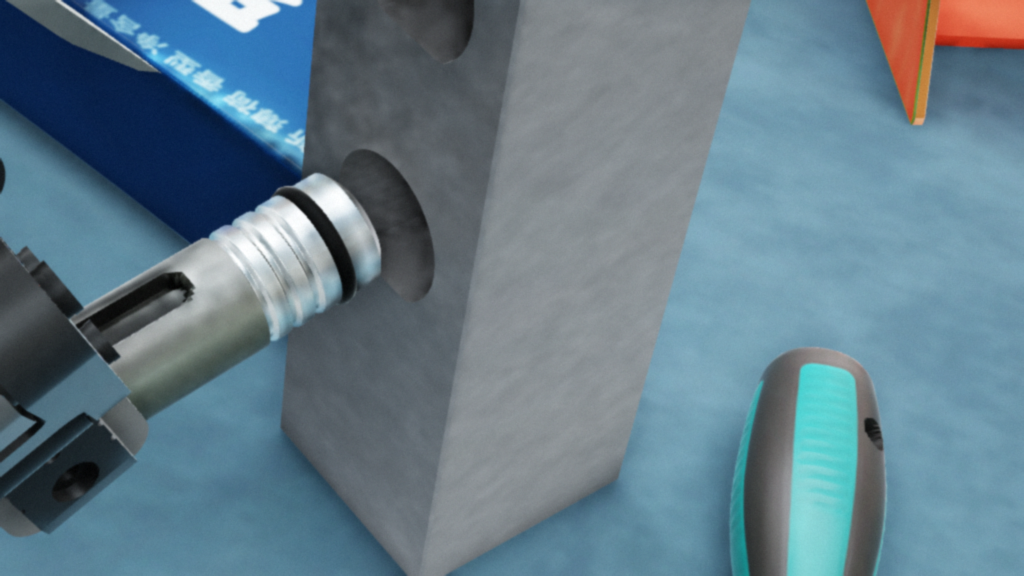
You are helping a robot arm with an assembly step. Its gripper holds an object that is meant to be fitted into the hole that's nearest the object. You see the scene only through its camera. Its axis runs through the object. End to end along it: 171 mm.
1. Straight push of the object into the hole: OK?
No. Swing the object's back end 7° up in the image and 8° closer to the camera, pivoting on its leading end. Shift the object 2 mm down in the image and 3 mm farther from the camera. Then guide it straight in.
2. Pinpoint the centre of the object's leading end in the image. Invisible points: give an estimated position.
(352, 222)
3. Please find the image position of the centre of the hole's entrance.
(385, 226)
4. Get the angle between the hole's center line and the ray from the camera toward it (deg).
62°
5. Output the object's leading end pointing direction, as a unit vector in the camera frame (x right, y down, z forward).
[0.78, -0.50, 0.38]
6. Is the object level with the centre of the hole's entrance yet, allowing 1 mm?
No
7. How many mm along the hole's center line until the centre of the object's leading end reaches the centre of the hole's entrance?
6 mm
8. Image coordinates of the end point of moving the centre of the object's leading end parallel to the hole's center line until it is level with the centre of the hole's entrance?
(388, 206)
